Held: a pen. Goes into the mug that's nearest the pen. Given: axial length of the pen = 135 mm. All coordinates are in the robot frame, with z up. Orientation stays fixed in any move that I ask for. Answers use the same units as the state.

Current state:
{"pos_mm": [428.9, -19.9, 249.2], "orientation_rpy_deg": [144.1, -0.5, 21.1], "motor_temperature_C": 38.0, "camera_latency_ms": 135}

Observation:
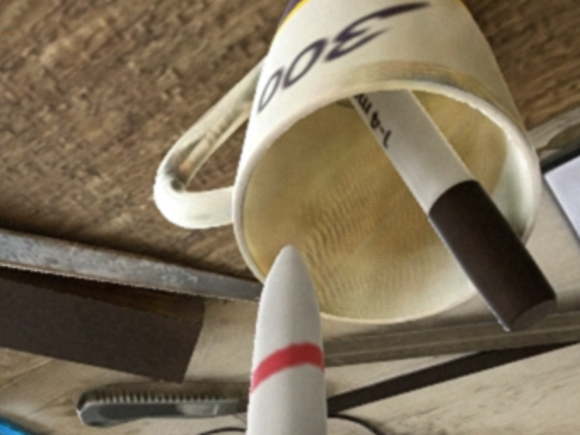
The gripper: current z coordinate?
249.2
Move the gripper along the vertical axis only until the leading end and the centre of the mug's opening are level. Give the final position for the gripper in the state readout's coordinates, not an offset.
[428.9, -19.9, 236.3]
